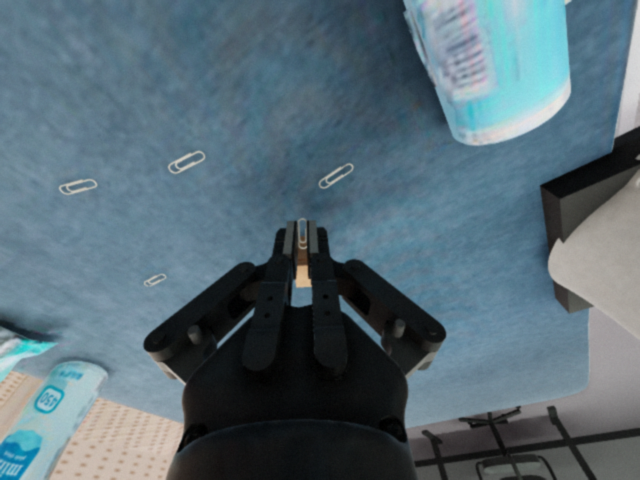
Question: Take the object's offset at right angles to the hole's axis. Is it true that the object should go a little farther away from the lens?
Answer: No
